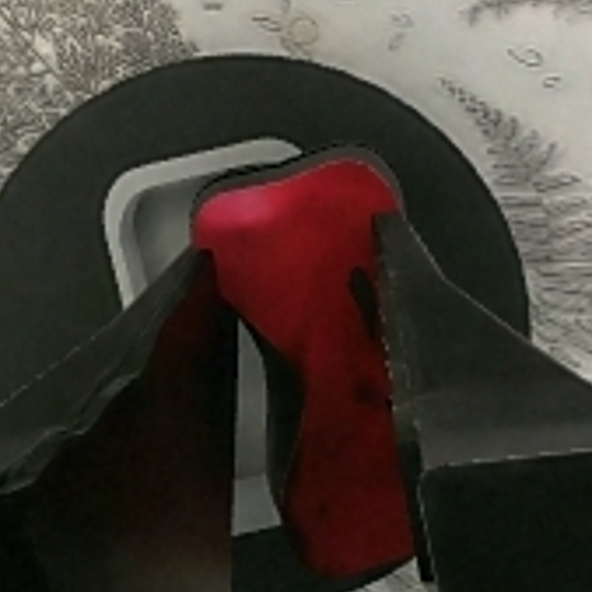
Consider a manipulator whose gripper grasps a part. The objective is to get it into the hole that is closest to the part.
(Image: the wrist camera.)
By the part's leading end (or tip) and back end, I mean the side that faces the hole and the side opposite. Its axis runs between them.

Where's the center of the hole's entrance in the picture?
(243, 342)
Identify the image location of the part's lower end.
(330, 333)
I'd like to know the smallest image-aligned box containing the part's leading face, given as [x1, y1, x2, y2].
[193, 140, 461, 510]
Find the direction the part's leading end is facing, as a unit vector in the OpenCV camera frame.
[0.03, -0.19, 0.98]
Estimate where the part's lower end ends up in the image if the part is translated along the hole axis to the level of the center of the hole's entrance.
(325, 314)
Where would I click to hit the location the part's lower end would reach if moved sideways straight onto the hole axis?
(241, 364)
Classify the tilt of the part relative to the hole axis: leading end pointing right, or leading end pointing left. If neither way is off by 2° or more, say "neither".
neither
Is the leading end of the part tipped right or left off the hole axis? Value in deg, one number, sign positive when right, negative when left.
1
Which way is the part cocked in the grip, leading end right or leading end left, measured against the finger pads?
Left
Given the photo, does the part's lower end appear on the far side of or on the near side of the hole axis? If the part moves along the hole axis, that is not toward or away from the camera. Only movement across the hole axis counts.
Near side
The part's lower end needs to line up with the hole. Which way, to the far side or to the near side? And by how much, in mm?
Far side, 5.7 mm
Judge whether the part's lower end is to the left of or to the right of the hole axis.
Right
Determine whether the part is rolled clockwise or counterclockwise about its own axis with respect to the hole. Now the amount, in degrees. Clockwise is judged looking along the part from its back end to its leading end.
Counterclockwise, 3°
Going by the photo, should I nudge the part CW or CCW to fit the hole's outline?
Nudge it 3° CW.
